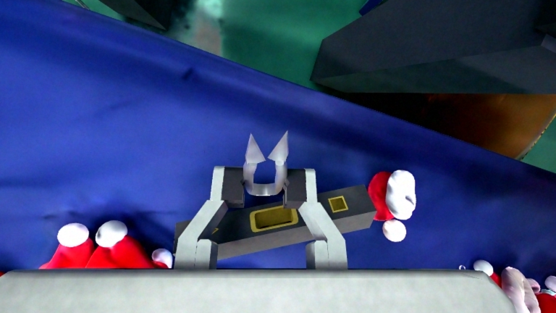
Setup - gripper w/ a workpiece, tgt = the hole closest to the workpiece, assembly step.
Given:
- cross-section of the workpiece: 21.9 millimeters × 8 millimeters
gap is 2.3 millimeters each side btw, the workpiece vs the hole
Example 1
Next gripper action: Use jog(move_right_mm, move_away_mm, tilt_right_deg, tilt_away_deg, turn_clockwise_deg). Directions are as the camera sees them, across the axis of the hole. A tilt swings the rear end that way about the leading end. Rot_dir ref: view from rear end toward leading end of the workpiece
jog(2.5, -13.7, -4, 23, -9)
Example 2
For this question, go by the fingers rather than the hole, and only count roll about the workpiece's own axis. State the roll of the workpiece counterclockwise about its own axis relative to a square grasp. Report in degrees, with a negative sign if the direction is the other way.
2
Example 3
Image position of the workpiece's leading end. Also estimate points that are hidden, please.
[263, 190]
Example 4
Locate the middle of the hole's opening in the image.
[273, 217]
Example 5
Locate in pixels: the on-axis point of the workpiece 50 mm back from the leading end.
[265, 172]
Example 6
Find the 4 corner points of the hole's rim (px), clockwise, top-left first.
[253, 213], [290, 205], [294, 221], [256, 229]
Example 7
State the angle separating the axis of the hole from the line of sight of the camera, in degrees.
26°
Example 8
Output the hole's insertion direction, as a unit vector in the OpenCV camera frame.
[0.09, 0.64, 0.77]
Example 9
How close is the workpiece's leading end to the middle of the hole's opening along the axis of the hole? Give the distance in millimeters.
15.9 mm
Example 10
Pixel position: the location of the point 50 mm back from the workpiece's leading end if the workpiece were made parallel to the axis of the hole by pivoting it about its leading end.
[250, 139]
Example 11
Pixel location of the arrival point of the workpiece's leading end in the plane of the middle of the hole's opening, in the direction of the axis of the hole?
[266, 201]
